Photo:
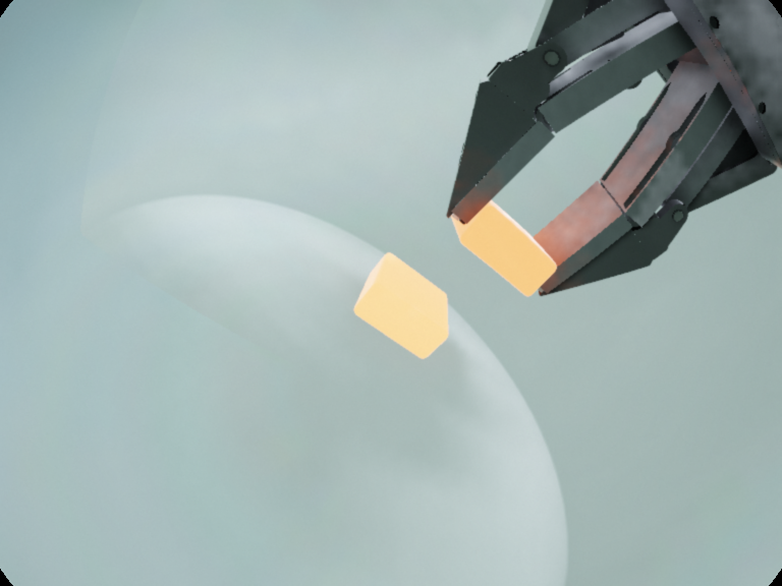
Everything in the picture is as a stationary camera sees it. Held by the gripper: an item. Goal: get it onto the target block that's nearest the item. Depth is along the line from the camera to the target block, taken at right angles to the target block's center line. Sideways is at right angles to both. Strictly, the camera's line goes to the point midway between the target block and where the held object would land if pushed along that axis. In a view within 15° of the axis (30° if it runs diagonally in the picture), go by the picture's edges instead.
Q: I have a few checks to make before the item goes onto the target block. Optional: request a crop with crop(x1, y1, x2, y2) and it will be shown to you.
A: crop(280, 160, 520, 400)
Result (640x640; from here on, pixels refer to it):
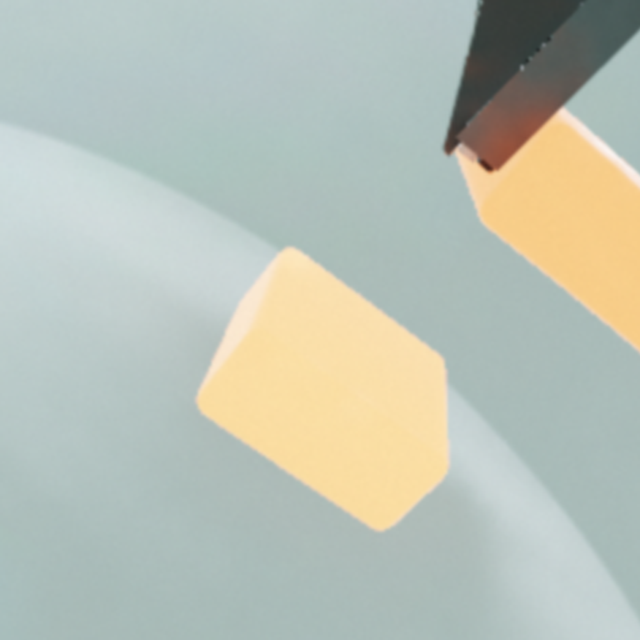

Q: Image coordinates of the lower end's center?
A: [550, 250]

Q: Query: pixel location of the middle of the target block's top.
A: [365, 345]

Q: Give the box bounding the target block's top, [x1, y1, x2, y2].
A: [254, 239, 454, 472]

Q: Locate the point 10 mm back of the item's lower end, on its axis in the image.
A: [602, 193]

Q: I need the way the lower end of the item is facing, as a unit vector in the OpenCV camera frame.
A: [-0.59, 0.69, 0.43]

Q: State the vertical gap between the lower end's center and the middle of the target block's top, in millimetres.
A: 25.9

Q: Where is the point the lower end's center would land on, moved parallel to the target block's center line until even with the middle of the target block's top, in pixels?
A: [421, 386]

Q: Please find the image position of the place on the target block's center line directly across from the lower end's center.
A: [493, 203]

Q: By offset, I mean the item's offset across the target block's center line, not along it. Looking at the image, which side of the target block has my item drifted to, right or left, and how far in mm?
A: Right, 9.3 mm

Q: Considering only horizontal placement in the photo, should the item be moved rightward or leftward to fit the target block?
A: It should be moved leftward.

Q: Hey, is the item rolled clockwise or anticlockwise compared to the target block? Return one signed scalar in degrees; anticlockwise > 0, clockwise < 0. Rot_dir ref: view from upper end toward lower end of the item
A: 4

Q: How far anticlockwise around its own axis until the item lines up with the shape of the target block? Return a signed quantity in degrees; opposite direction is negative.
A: -4

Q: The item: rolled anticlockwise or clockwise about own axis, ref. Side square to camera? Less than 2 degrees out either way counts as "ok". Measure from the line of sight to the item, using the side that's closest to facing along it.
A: Anticlockwise
